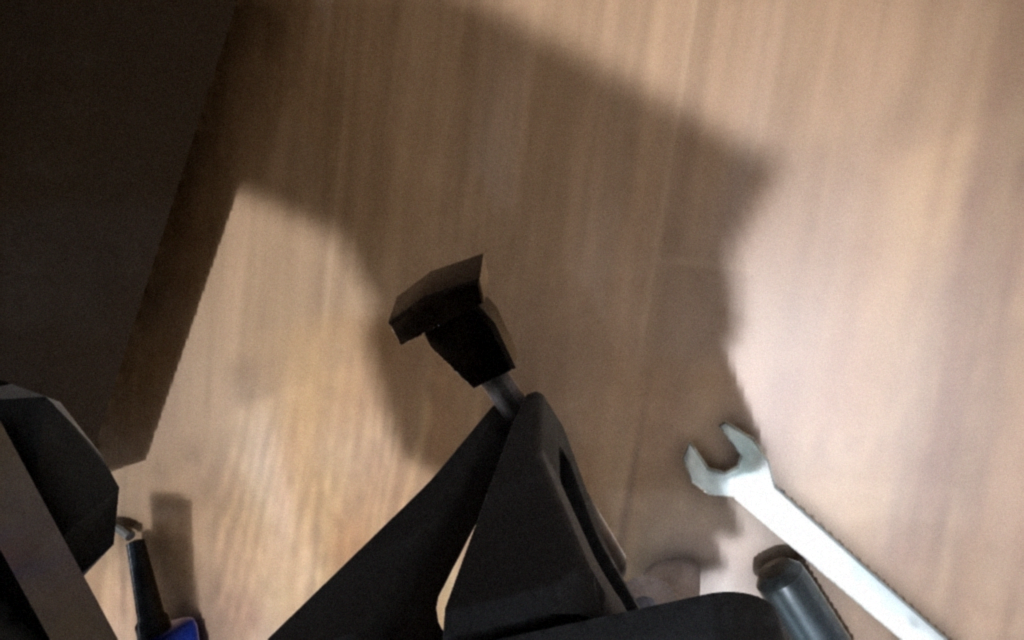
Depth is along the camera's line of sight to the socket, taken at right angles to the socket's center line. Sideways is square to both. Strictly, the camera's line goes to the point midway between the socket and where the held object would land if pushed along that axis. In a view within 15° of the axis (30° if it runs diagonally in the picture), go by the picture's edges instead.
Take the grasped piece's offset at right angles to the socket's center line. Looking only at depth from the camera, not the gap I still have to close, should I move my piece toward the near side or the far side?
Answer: Toward the near side.
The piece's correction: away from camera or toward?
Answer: Toward the camera.
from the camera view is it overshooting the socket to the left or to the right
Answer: to the right
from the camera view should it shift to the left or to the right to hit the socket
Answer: to the left
